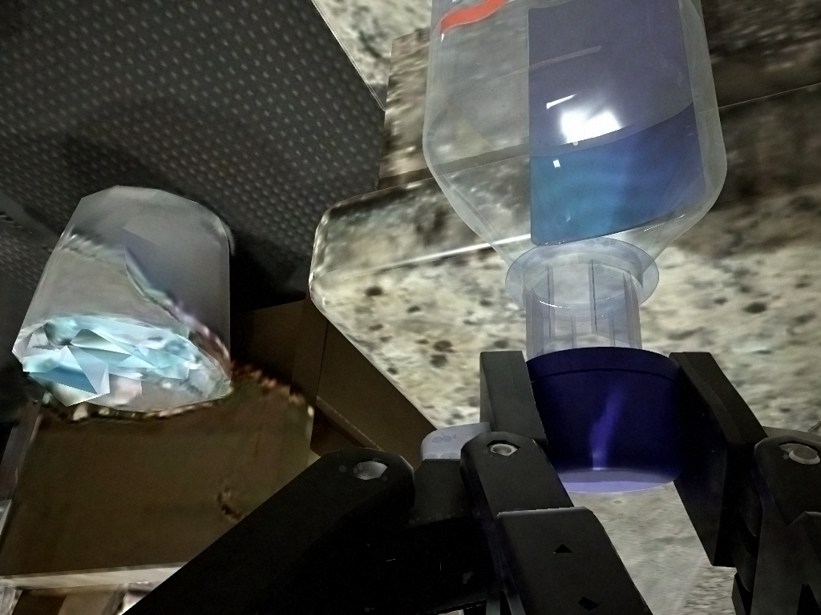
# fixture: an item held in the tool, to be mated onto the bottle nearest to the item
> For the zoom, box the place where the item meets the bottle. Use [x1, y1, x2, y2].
[360, 140, 790, 570]
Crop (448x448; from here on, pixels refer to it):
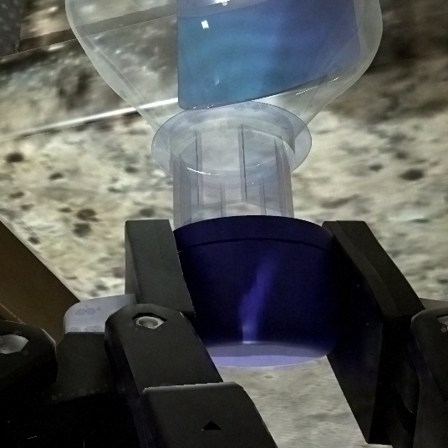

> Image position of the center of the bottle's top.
(234, 228)

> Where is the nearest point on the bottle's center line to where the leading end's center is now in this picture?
(236, 275)

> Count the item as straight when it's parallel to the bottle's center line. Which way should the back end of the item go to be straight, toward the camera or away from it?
Toward the camera, by 10°.

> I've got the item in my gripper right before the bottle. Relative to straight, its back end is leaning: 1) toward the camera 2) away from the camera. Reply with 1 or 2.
2

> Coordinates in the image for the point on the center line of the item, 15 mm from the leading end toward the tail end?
(250, 323)

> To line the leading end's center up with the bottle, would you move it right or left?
left

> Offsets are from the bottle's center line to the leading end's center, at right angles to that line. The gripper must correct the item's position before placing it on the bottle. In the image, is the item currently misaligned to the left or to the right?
To the right

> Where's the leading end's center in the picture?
(245, 240)

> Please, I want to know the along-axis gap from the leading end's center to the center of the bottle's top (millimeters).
10

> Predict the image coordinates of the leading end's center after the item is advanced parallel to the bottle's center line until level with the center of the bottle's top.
(242, 191)

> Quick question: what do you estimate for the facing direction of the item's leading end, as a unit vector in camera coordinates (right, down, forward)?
[0.03, -0.93, 0.36]

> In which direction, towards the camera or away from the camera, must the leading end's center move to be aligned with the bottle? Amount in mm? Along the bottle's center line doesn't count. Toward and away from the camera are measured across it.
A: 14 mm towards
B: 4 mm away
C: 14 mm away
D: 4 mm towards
C

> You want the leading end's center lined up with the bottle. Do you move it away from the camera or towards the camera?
away
